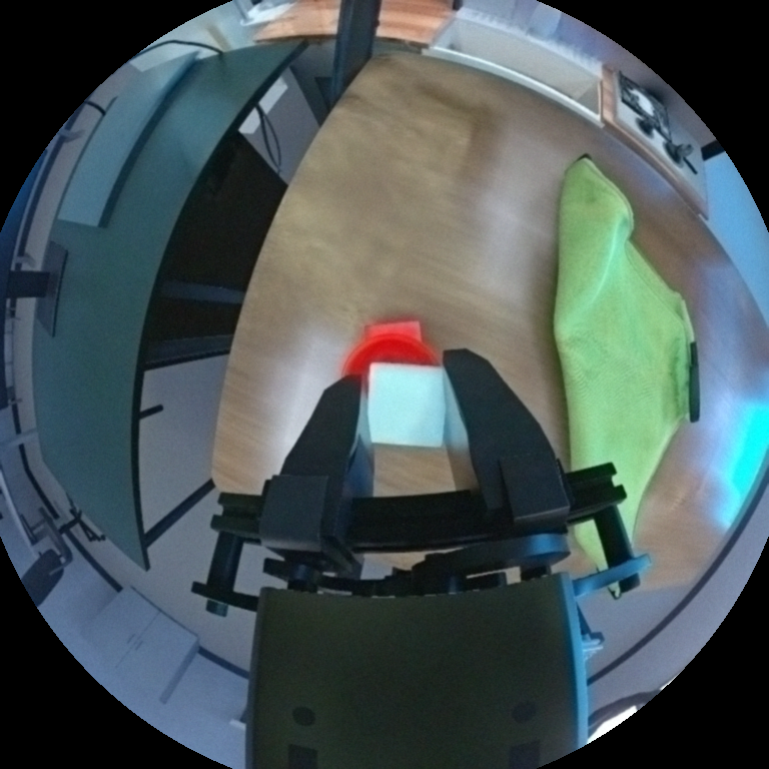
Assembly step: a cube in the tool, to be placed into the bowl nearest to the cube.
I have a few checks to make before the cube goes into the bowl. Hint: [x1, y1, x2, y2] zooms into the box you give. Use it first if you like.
[340, 270, 550, 480]
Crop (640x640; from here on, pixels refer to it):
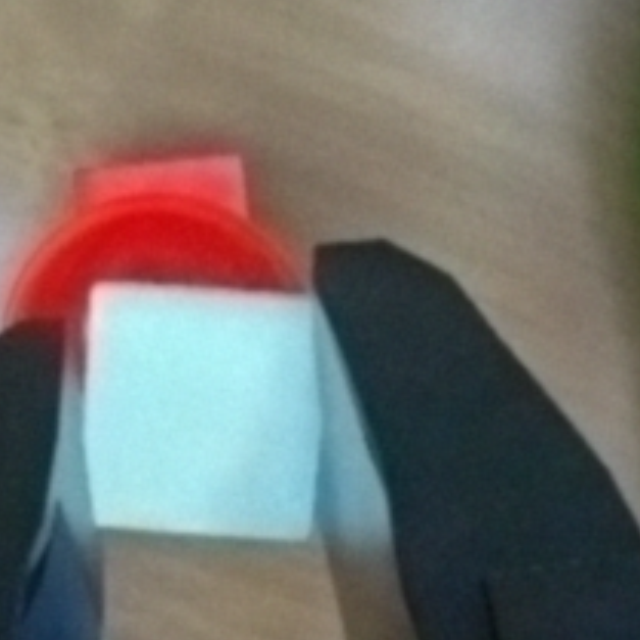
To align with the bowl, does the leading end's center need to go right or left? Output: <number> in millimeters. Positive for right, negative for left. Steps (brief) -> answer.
Leading end at [204, 387], bowl at [158, 355]
Gap along the axis ≈ 22.0 mm
Pushed straight in, it lands at [205, 351]
Its miss has a component of 46.8 px right
Scale that way ≈ 6.88 px/mm
Offset = 46.8 / 6.88 = 6.8 mm
=> -6.8
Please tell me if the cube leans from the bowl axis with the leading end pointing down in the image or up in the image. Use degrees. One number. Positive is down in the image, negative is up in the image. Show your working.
Leading end at [204, 387]
20 mm back along its center line: [203, 411]
If it were straight, that would be at [203, 435]
The difference has a component of 22.7 px up in the image
At about 9.82 px/mm, that's 22.7 / 9.82 = 2.3 mm
Its rear end leans asin(2.3 / 20) = 7° that way, so its leading end points down in the image
=> 7
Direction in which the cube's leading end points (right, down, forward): [0.08, -0.08, 0.99]
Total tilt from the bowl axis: 7°
